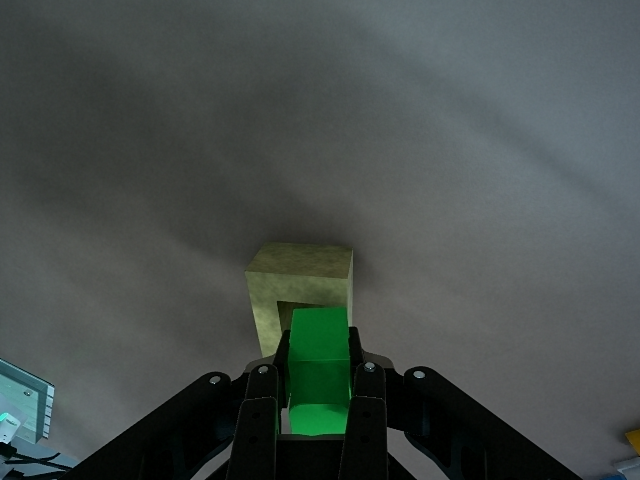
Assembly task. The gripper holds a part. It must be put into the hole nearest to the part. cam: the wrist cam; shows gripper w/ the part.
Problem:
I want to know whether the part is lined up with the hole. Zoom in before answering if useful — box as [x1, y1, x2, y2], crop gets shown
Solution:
[180, 220, 440, 480]
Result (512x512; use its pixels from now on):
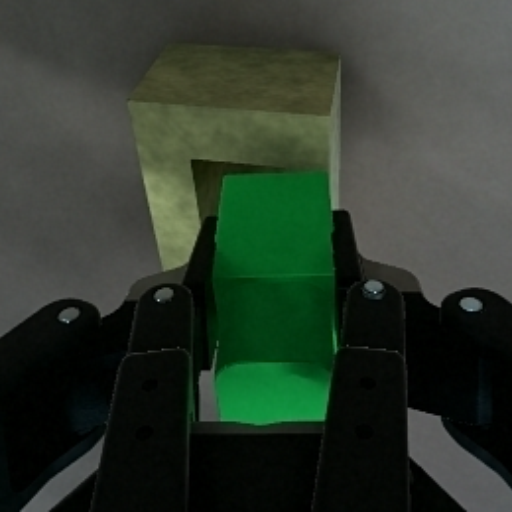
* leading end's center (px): [280, 246]
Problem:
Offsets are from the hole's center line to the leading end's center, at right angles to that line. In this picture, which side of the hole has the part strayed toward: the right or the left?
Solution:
It has strayed toward the right.
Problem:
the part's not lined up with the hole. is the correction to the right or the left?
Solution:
to the left
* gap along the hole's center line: 9.1 mm
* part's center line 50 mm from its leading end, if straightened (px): [244, 407]
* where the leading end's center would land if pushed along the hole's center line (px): [285, 225]
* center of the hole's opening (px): [244, 232]
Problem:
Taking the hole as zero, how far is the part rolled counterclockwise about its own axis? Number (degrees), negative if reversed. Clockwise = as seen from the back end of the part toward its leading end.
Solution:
1
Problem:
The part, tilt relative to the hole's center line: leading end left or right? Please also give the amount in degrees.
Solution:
left, 10°
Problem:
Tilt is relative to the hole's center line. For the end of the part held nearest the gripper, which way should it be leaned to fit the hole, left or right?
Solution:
left
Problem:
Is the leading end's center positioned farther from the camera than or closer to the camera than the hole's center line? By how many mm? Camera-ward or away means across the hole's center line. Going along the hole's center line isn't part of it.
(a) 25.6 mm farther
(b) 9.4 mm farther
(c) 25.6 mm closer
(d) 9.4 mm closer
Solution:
d
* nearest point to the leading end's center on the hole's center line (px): [238, 253]
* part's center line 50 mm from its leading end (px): [279, 408]
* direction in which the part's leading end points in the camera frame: [0.01, -0.47, 0.88]
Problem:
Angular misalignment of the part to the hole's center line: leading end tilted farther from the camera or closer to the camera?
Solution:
farther
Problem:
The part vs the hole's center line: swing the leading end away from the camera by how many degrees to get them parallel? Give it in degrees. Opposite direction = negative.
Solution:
-3
